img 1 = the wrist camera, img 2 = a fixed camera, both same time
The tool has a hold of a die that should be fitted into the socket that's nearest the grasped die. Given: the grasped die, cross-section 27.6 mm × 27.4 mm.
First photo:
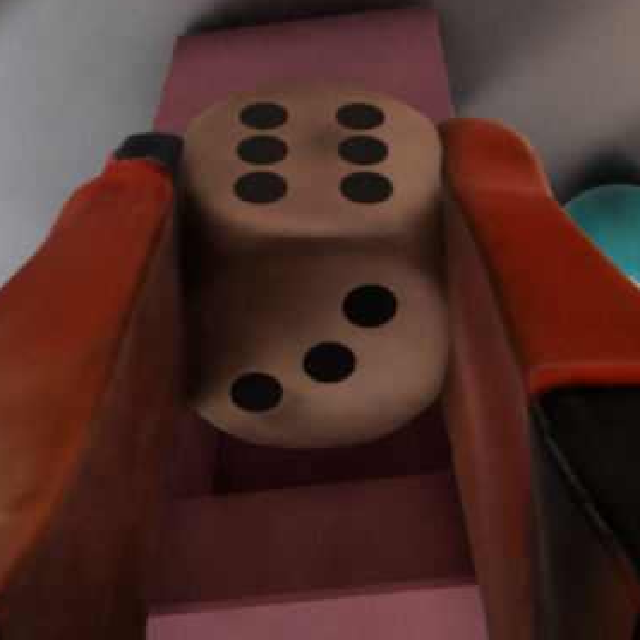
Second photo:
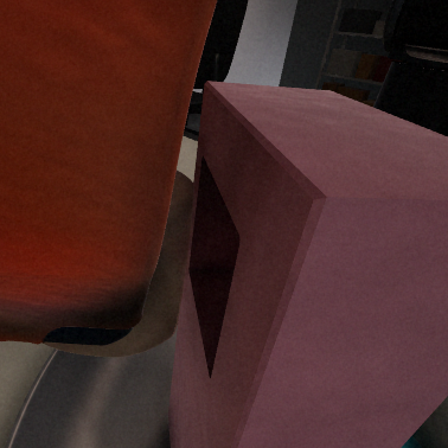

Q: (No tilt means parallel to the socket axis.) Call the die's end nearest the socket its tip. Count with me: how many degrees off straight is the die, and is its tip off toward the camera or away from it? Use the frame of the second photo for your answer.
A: 6 degrees, toward the camera.
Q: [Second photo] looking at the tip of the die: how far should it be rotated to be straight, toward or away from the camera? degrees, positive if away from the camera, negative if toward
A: +6°
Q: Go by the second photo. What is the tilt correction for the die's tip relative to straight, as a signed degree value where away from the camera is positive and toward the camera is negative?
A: +6°
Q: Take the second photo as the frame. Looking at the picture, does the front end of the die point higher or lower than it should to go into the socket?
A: lower
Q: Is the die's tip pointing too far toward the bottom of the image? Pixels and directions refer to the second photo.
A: Yes
